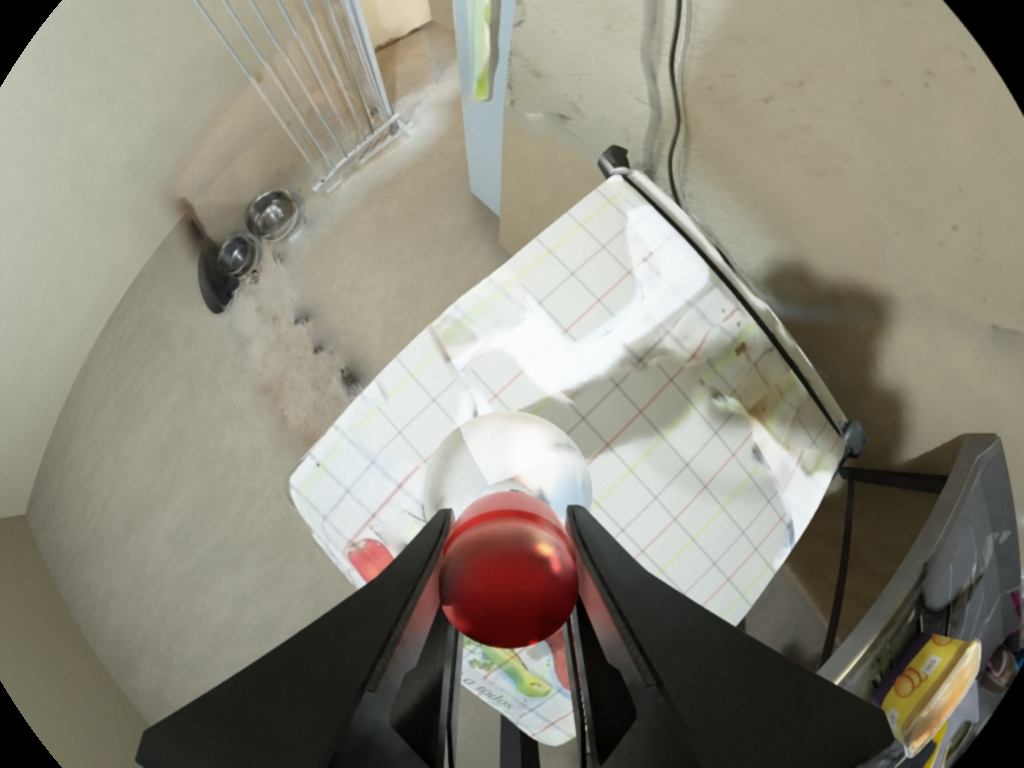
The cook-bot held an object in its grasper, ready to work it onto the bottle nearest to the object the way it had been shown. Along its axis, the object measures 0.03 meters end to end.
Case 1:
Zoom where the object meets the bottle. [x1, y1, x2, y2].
[410, 430, 600, 620]
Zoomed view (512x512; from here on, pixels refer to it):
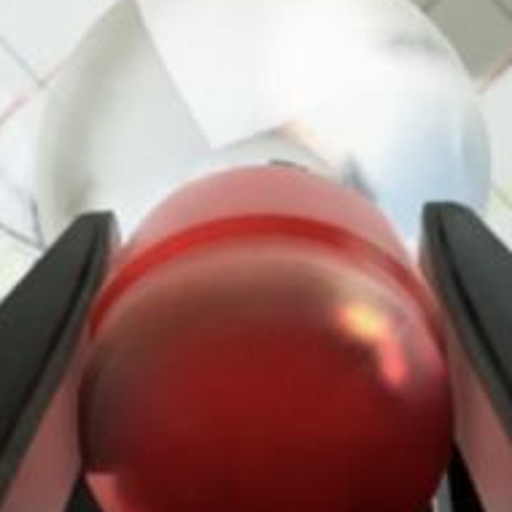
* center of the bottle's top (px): (263, 252)
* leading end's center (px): (266, 309)
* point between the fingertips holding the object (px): (264, 269)
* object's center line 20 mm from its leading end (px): (266, 390)
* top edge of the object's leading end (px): (266, 161)
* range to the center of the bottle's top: 12.8 cm
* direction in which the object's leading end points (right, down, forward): [-0.01, 0.08, 1.00]
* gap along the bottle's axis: 26.5 mm
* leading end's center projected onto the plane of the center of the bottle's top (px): (265, 238)
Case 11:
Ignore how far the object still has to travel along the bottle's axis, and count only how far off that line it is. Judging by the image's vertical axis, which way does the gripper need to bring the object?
Down
